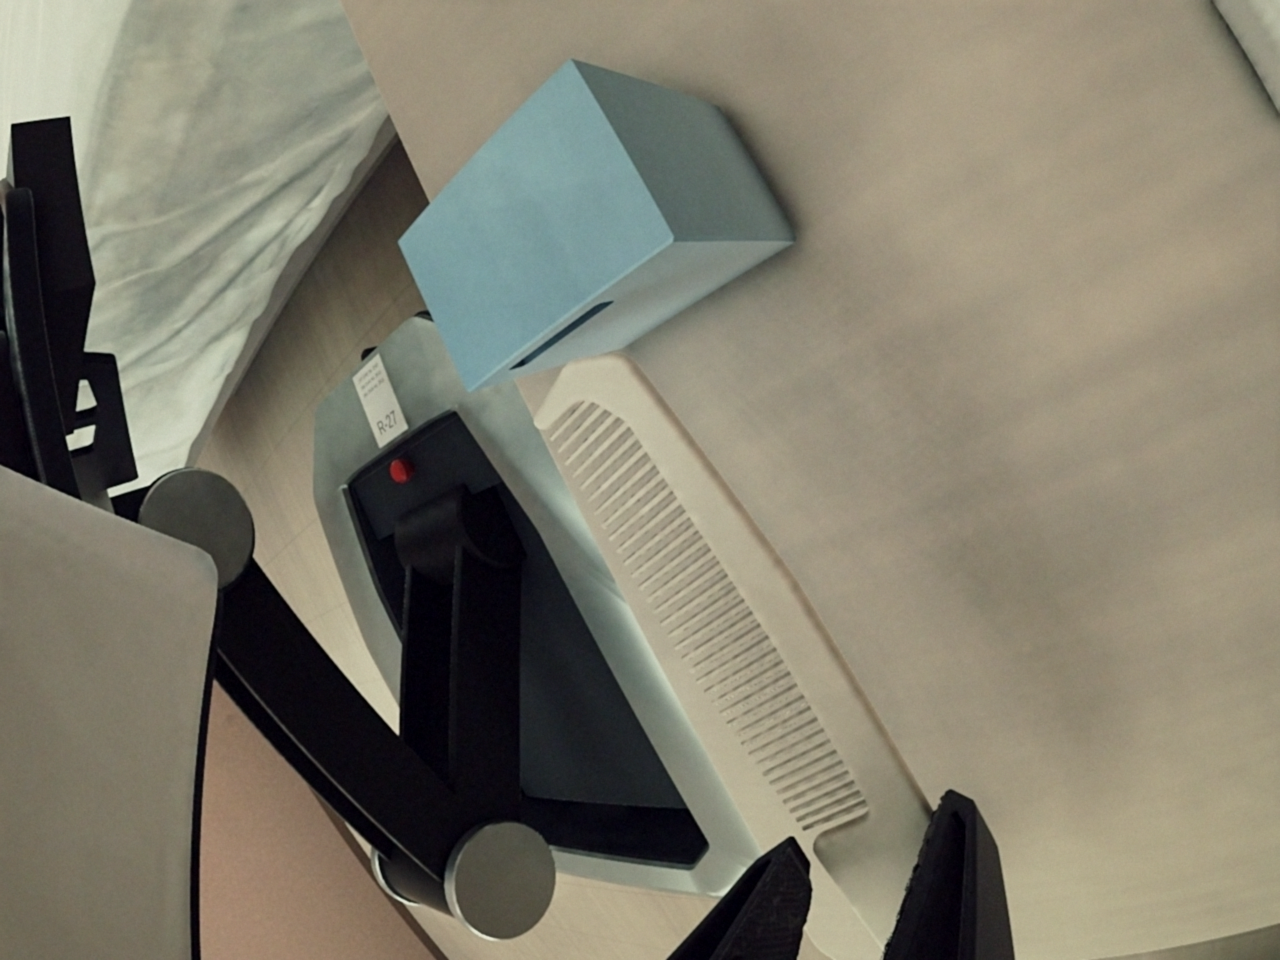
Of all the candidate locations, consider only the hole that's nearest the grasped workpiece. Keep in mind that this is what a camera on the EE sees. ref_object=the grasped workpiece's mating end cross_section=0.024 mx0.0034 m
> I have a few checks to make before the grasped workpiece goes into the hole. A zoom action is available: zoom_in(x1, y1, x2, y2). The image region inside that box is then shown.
zoom_in(370, 180, 1010, 820)
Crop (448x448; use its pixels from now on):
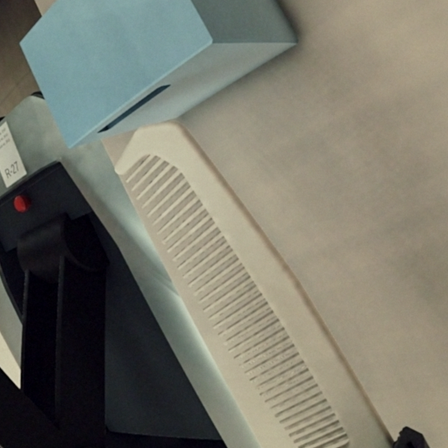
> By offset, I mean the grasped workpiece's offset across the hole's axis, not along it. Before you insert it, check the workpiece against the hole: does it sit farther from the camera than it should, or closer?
Closer
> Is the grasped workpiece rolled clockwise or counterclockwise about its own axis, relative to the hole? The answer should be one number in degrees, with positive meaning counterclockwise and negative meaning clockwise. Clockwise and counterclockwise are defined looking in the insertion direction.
-9
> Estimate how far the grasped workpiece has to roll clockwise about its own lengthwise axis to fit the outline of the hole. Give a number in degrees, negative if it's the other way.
-9
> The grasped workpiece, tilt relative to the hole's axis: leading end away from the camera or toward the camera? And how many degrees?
Away, 3 degrees
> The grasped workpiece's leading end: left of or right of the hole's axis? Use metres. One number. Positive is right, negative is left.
-0.0004
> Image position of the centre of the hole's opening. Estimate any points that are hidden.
(131, 109)
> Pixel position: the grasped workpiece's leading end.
(139, 128)
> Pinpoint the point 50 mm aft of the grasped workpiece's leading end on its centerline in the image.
(246, 301)
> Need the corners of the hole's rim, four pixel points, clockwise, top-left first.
(95, 133), (159, 86), (172, 83), (108, 130)
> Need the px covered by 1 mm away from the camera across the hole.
0.8
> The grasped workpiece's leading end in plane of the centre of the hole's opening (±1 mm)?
No
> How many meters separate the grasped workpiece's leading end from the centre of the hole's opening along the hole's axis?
0.0058 m
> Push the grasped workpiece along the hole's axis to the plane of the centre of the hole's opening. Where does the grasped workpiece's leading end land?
(129, 107)
